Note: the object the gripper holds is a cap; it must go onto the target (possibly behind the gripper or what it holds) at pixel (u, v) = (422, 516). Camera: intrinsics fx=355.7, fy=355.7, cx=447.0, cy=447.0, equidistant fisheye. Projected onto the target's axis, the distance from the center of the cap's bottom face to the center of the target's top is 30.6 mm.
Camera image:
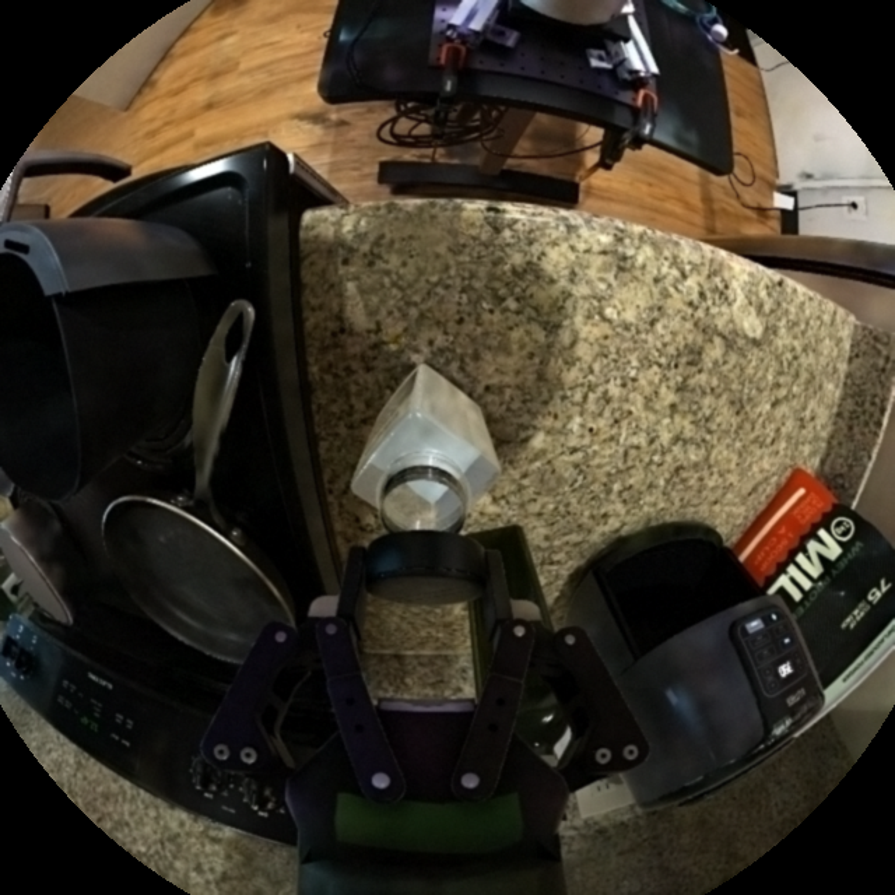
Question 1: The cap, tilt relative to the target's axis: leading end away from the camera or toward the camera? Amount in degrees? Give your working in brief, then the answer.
Leading end at [425, 553]
10 mm back along its center line: [425, 573]
If it were straight, that would be at [425, 568]
The difference has a component of 6.8 px away from the camera
At about 1.53 px/mm, that's 6.8 / 1.53 = 4.4 mm
Its rear end leans asin(4.4 / 10) = 26° that way, so its leading end points toward the camera
=> 26° toward
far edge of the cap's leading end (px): [424, 571]
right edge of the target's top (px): [468, 518]
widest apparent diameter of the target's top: 91 px
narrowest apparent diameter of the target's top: 72 px
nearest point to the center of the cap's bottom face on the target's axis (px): [421, 555]
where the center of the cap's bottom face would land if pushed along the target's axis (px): [426, 515]
